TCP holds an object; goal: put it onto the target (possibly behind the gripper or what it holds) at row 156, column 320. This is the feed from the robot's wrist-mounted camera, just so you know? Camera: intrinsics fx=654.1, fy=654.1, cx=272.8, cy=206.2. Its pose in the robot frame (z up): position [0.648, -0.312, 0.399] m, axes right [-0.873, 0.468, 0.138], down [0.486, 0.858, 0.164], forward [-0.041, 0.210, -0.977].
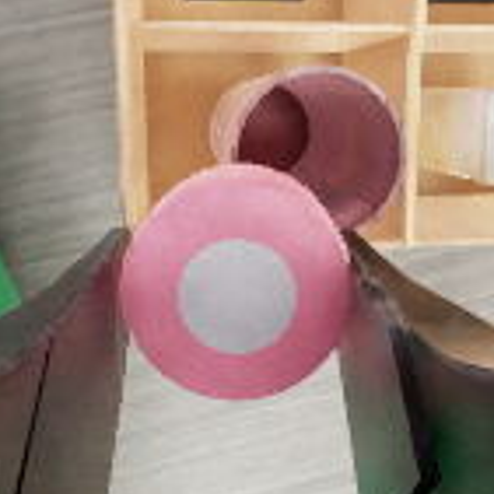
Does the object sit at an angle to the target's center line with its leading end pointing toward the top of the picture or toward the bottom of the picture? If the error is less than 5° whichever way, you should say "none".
none
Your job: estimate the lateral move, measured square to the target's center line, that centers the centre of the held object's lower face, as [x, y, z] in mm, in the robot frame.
[-27.8, -11.1, 0.0]
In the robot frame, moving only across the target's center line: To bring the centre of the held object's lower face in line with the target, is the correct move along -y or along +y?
-y
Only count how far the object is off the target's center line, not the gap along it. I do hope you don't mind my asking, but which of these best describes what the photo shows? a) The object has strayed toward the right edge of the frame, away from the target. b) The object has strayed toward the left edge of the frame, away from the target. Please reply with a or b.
b
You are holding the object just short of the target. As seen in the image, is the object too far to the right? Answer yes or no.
No
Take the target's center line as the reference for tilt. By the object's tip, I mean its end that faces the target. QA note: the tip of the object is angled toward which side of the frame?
Right
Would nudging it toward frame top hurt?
No
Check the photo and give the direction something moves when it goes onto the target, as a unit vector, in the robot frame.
[0.00, 0.00, -1.00]
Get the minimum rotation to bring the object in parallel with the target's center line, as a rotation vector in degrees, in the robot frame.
[-3, -5, 0]
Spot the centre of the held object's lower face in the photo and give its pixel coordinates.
(240, 263)
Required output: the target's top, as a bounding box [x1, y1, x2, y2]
[231, 65, 406, 244]
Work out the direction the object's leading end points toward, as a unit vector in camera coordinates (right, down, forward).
[-0.03, -0.16, 0.99]
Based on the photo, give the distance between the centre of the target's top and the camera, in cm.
15.1 cm
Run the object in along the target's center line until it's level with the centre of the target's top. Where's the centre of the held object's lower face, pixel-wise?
(237, 256)
